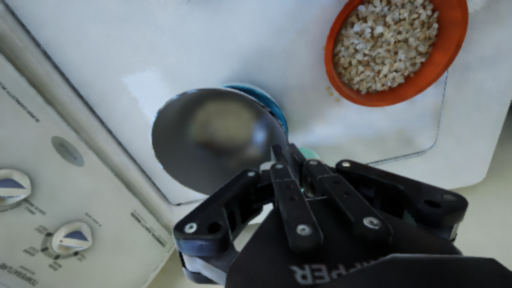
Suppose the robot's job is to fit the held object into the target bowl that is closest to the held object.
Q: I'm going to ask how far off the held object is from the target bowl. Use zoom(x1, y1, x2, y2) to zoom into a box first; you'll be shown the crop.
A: zoom(120, 0, 330, 210)
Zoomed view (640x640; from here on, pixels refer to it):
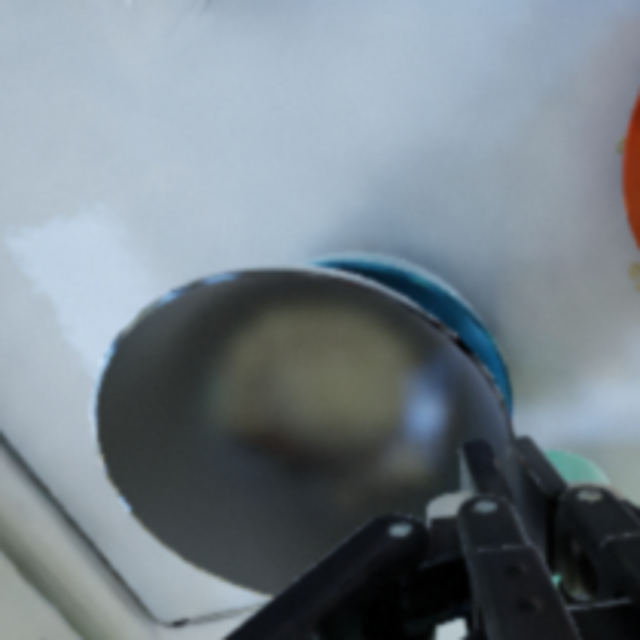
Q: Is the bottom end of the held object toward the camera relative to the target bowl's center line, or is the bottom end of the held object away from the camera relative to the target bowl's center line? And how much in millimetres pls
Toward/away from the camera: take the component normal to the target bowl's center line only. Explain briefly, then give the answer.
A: Leading end at [326, 386], target bowl at [360, 409]
Gap along the axis ≈ 4.2 mm
Pushed straight in, it lands at [328, 380]
Its miss has a component of 18.7 px toward the camera
Scale that way ≈ 2.38 px/mm
Offset = 18.7 / 2.38 = 7.9 mm
Answer: Toward, 7.9 mm
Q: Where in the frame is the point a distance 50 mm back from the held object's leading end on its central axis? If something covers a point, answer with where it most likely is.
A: [302, 471]
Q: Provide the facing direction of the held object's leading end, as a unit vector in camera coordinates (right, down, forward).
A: [0.02, -0.55, 0.83]
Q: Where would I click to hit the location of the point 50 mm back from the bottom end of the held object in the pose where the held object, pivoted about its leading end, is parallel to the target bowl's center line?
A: [297, 469]
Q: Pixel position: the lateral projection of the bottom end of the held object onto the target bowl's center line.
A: [359, 415]
